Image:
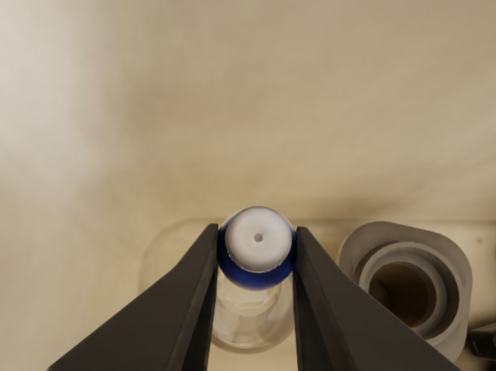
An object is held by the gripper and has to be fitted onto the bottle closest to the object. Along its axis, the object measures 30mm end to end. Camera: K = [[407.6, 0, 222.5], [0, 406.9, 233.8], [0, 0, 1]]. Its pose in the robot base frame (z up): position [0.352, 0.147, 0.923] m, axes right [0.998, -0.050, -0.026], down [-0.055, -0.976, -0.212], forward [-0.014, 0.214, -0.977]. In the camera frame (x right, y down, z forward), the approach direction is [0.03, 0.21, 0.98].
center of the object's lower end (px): [255, 252]
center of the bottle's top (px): [248, 280]
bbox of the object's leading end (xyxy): [217, 215, 293, 290]
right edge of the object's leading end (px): [294, 252]
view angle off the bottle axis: 6.2°
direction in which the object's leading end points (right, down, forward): [0.05, 0.18, 0.98]
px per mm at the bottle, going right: 2.9
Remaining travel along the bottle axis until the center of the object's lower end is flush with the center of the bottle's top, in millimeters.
Can't tell exactly from nearly end-on: about 0 to 11 mm. A side view would settle it.
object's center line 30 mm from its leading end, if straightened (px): [261, 234]
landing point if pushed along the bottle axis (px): [254, 254]
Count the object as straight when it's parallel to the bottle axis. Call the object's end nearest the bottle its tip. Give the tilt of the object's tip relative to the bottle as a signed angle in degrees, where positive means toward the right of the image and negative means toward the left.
+1.5°
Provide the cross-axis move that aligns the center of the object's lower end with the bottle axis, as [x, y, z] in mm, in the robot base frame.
[-2.8, -9.0, 0.0]
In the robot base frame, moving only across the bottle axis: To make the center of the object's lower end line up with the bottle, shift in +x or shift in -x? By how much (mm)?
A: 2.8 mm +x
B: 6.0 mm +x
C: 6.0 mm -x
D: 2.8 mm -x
D
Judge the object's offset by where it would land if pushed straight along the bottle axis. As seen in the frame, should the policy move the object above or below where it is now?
Below
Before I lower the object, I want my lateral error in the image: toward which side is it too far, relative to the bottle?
The right.
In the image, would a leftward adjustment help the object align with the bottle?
Yes
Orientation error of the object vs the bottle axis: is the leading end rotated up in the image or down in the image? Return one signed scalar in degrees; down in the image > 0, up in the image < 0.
-1.7
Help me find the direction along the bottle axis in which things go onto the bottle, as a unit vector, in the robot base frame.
[0.00, 0.00, -1.00]
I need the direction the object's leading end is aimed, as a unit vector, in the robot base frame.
[0.03, 0.03, -1.00]
